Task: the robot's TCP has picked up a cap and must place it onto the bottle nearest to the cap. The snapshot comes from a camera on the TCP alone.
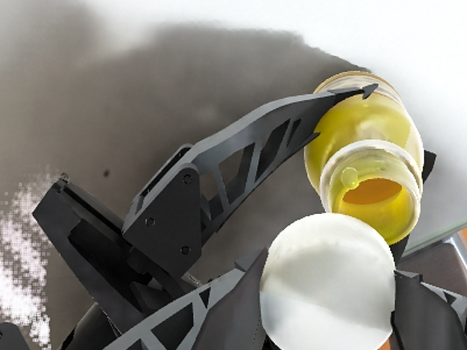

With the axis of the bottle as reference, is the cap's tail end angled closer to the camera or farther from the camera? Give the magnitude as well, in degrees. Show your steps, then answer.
If it were straight, the cap would be seen about 38° from end-on
It's seen about 26° from end-on
Its tail end leans 38 - 26 = 12° closer to the camera, so its leading end points farther from the camera
Answer: closer, 12°
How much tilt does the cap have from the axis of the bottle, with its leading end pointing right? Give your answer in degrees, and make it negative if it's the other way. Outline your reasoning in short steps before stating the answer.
Leading end at [329, 274]
10 mm back along its center line: [329, 294]
If it were straight, that would be at [331, 302]
The difference has a component of 0.7 px left
At about 4.47 px/mm, that's 0.7 / 4.47 = 0.2 mm
Its tail end leans asin(0.2 / 10) = 1° that way, so its leading end points right
Answer: 1
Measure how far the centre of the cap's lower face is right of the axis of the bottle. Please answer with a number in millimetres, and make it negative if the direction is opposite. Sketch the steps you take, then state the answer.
Leading end at [329, 274], bottle at [374, 211]
Gap along the axis ≈ 29.6 mm
Pushed straight on, it lands at [325, 211]
Its miss has a component of 48.6 px left
Scale that way ≈ 3.5 px/mm
Offset = 48.6 / 3.5 = 13.9 mm
Answer: -13.9
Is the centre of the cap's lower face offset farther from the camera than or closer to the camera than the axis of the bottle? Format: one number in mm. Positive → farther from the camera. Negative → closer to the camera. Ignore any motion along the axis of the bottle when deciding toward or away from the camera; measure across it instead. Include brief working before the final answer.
Leading end at [329, 274], bottle at [374, 211]
Gap along the axis ≈ 29.6 mm
Pushed straight on, it lands at [325, 211]
Its miss has a component of 6.2 px closer to the camera
Scale that way ≈ 2.97 px/mm
Offset = 6.2 / 2.97 = 2.1 mm
Answer: -2.1
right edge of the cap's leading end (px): [394, 266]
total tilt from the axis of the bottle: 13°
